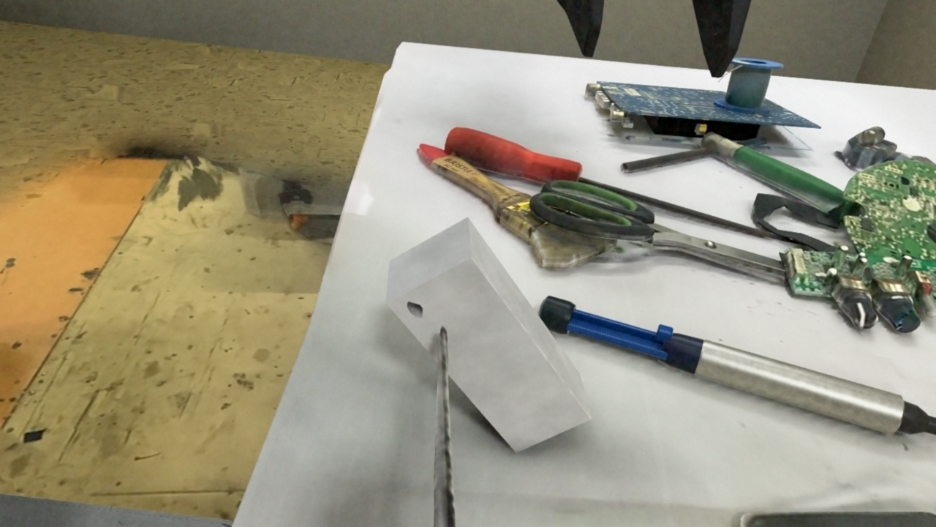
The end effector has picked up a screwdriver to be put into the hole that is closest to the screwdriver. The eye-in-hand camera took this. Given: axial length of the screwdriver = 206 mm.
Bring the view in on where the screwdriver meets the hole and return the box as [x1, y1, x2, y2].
[380, 270, 490, 380]
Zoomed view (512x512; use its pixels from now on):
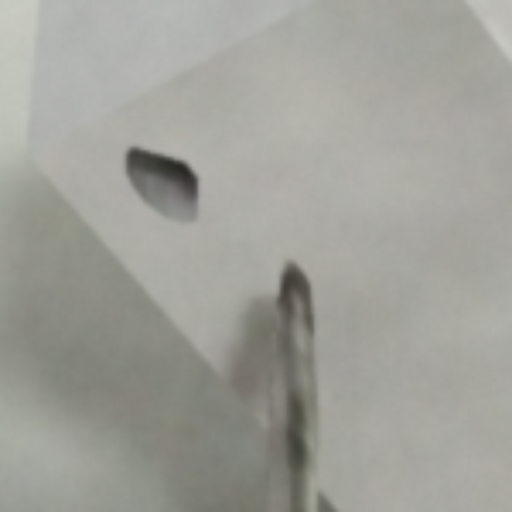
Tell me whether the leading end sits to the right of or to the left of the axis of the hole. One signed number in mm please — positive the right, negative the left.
+9
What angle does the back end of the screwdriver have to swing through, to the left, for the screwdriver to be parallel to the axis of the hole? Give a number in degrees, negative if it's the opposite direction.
-1
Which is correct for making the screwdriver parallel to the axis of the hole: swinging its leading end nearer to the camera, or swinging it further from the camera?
nearer
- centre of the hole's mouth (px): (166, 183)
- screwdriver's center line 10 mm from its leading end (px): (295, 360)
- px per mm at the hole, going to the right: 14.1
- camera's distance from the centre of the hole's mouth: 22.6 cm
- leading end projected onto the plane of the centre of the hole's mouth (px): (292, 180)
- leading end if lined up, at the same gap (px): (164, 273)
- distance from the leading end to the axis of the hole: 9 mm
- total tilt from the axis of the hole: 3°
